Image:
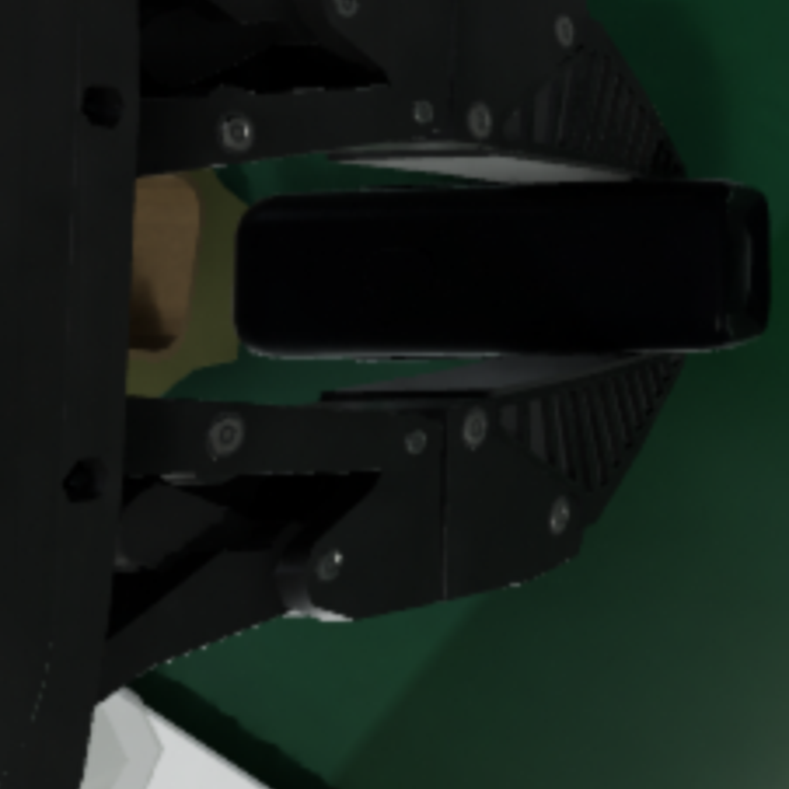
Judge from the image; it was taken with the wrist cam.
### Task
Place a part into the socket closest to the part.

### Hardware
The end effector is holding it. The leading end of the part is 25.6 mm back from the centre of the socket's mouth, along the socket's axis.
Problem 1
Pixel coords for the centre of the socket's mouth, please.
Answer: (138, 255)
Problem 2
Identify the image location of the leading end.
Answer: (291, 274)
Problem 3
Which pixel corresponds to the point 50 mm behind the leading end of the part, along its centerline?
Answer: (526, 268)
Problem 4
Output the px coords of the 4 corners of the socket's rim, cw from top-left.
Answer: (91, 141), (204, 188), (179, 354), (55, 339)
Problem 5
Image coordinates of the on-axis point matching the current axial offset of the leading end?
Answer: (291, 253)
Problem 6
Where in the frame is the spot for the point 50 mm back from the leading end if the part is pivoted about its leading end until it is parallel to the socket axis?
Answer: (562, 269)
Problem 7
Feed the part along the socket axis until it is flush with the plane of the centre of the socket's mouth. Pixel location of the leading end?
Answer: (138, 277)
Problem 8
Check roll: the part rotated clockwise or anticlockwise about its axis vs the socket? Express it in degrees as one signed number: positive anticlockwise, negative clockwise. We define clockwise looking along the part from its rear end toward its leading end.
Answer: 10
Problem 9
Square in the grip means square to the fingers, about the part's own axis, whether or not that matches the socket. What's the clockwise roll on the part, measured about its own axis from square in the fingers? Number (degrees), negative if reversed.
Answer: 0
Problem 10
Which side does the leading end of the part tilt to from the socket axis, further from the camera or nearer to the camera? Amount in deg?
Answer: further, 20°
